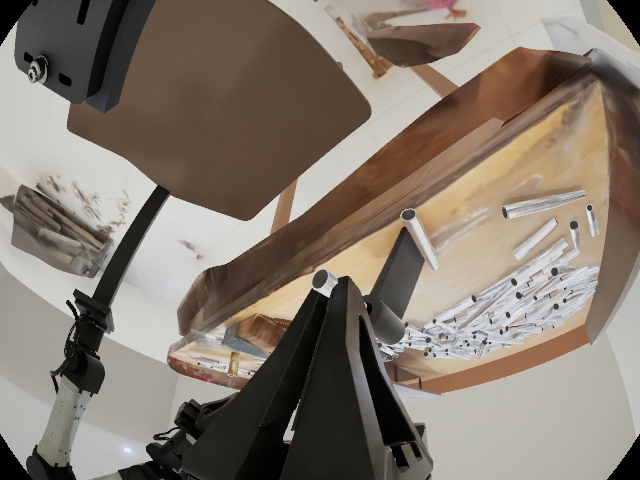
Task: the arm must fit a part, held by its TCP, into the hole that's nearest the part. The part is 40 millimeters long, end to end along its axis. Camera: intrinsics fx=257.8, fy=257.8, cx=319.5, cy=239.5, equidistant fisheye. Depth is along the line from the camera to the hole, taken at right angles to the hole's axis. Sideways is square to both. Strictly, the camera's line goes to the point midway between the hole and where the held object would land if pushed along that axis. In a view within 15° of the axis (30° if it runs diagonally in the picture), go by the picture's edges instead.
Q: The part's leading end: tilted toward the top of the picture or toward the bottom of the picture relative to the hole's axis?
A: Up
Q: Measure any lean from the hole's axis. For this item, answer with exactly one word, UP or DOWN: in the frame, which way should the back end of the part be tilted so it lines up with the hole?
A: UP
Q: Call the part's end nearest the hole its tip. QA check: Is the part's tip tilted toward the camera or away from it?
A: The tip is tilted 10° away from the camera.
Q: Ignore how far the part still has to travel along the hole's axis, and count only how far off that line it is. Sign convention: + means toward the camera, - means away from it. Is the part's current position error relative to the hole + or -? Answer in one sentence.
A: The error is +.
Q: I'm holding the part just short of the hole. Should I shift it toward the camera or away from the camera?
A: I should shift it away from the camera.
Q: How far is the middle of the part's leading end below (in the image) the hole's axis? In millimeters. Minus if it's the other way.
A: 1
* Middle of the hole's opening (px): (365,310)
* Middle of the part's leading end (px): (361,308)
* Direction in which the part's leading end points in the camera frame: [0.49, 0.47, 0.73]
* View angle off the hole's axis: 35°
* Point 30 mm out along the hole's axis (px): (335,284)
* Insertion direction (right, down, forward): [0.57, 0.56, 0.61]
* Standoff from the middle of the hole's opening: 11 mm
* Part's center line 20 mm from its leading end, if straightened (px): (339,290)
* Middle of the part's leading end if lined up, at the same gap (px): (356,302)
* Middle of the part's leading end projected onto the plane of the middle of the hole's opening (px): (371,315)
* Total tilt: 10°
